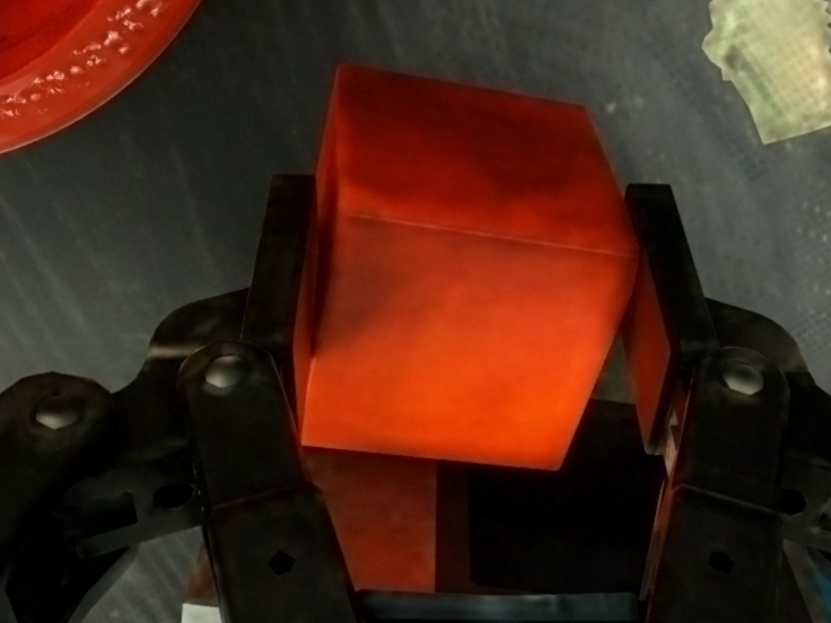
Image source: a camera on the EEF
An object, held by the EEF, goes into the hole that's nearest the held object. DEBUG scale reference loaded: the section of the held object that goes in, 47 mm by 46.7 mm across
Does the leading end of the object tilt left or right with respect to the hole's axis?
left

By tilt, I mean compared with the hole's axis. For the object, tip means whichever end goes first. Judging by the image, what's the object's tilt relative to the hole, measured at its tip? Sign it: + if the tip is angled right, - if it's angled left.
-6.3°

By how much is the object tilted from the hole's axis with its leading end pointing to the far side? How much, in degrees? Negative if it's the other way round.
6.8

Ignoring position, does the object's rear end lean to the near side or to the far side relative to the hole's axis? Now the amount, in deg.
near side, 6.8°

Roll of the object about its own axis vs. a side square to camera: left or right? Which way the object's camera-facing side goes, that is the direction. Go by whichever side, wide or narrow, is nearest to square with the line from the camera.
right

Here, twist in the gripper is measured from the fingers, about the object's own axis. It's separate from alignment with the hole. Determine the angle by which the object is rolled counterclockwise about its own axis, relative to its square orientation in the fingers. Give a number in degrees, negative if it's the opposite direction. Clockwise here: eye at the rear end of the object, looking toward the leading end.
4.1

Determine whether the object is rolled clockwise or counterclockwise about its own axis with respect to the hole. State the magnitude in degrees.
counterclockwise, 7.5°

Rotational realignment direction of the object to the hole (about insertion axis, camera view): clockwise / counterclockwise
clockwise

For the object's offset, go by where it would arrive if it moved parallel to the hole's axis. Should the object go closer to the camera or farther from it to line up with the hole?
Closer

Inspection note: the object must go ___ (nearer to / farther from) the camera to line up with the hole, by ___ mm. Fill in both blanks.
Nearer to, 6.0 mm
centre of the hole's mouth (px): (605, 497)
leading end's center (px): (418, 366)
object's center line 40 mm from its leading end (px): (472, 187)
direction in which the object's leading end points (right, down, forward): [-0.25, 0.83, 0.51]
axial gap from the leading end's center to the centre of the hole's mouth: 14.1 mm
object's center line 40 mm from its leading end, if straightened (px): (452, 169)
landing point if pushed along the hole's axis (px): (407, 428)
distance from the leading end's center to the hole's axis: 39.0 mm
